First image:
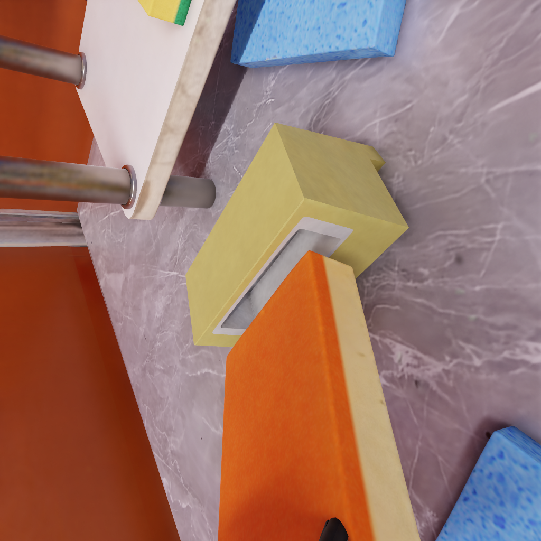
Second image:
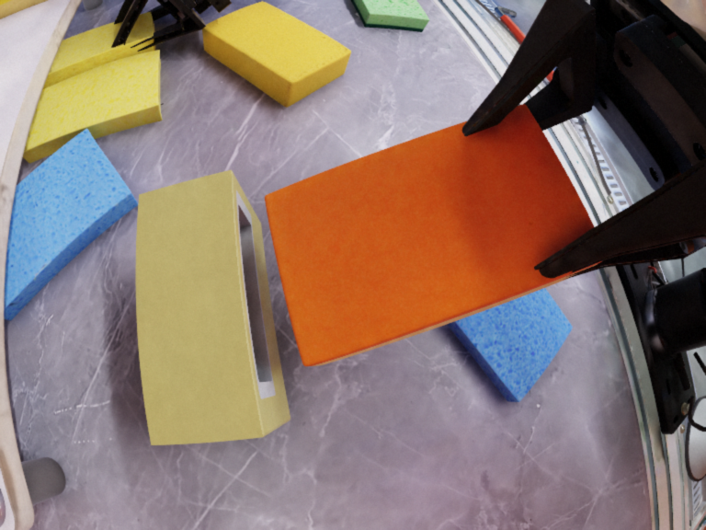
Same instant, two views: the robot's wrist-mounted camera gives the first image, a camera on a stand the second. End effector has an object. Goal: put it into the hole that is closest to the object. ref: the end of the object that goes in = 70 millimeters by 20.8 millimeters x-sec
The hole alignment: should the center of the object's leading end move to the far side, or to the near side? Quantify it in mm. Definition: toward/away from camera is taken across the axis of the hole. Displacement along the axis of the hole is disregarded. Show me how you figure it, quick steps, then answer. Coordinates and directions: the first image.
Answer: The first image: leading end at x=283, y=314, hole at x=275, y=287
The second image: leading end at x=288, y=280, hole at x=252, y=293
Let g be the gap along the axis, d the offset away from the first image's camera, and s the offset to the right in the first image
s ≈ 0.4 mm
In the first image it looks 11.5 mm out along the axis: 0.84 g + 0.54 d = 11.5
In the second image it looks -2.3 mm across the axis (down is positive): 0.92 d - 0.38 s = -2.3
Solving: g = 15.2 mm, d = -2.3 mm
So: Far side, 2.3 mm

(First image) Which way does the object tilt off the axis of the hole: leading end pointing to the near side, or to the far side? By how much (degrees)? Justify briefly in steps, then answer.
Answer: If it were straight, the object would be seen about 61° from end-on
It's seen about 49° from end-on
Its rear end leans 61 - 49 = 12° to the near side, so its leading end points to the far side
So: Far side, 12°

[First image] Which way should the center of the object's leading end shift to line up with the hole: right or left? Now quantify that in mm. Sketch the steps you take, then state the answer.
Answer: Leading end at x=283, y=314, hole at x=275, y=287
Gap along the axis ≈ 15.2 mm
Pushed straight in, it lands at x=275, y=284
Its miss has a component of 0.9 px right
Scale that way ≈ 2.31 px/mm
Offset = 0.9 / 2.31 = 0.4 mm
So: Left, 0.4 mm

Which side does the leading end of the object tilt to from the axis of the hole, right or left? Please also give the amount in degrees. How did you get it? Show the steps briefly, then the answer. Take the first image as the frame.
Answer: Leading end at x=283, y=314
50 mm back along its center line: x=293, y=432
If it were straight, that would be at x=318, y=439
The difference has a component of 21.6 px left
At about 3.04 px/mm, that's 21.6 / 3.04 = 7.1 mm
Its rear end leans asin(7.1 / 50) = 8° that way, so its leading end points right
So: Right, 8°
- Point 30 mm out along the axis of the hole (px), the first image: x=292, y=349
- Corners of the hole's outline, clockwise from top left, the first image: x=297, y=227, x=342, y=238, x=258, y=330, x=219, y=327
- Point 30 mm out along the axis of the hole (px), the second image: x=326, y=279
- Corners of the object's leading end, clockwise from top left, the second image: x=261, y=195, x=281, y=214, x=318, y=366, x=299, y=367
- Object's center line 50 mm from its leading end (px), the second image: x=409, y=237
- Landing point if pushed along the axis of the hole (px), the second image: x=251, y=287
